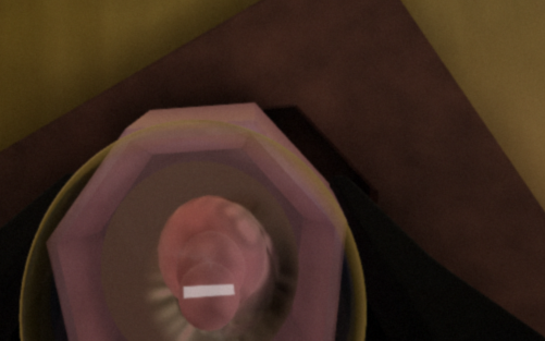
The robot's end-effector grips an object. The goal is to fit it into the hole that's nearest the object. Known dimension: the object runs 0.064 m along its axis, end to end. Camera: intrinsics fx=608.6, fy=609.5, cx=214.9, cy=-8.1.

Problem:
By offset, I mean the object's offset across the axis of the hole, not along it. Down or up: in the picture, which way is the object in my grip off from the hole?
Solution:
up
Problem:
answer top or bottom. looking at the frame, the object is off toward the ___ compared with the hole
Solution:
top
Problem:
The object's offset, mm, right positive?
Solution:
-8 mm
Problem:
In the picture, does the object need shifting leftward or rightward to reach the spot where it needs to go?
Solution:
It needs shifting rightward.
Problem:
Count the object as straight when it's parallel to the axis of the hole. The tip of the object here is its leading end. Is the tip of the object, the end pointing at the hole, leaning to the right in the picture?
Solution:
No
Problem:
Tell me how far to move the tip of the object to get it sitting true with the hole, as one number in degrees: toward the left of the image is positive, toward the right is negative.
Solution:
-5°
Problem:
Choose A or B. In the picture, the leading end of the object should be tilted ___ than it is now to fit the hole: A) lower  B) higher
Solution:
A
